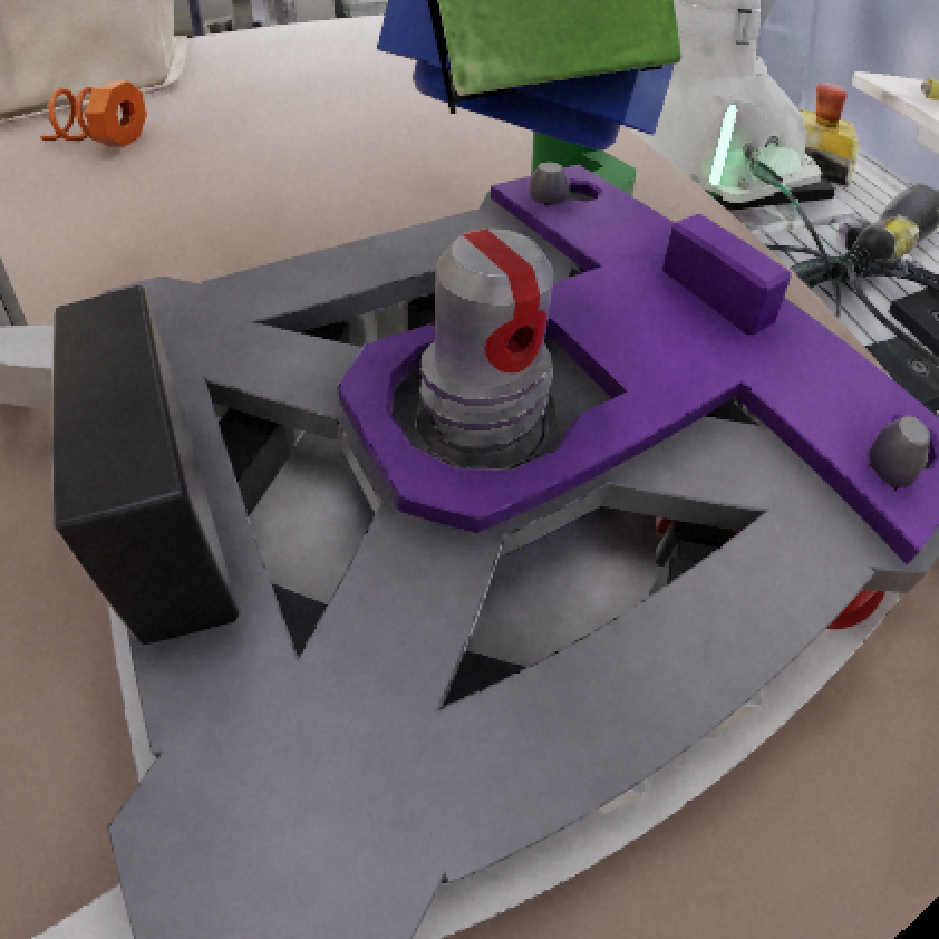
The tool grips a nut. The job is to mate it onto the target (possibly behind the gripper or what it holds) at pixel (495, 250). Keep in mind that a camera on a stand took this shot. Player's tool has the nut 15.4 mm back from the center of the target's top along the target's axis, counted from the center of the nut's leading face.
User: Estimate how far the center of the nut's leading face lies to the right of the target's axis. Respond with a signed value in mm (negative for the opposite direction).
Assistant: 1.3
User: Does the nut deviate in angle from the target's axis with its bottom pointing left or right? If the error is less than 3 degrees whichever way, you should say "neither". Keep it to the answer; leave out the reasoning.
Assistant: Left
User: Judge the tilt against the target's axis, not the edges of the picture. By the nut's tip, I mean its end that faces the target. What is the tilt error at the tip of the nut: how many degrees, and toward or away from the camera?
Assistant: 16° toward the camera
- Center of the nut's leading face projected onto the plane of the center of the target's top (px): [507, 221]
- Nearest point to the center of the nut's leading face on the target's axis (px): [500, 139]
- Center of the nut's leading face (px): [511, 118]
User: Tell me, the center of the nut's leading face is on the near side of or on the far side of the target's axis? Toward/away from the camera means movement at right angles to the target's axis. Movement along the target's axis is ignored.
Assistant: Far side
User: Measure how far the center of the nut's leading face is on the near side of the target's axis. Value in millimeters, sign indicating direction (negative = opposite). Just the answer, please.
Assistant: -8.1
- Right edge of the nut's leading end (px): [610, 151]
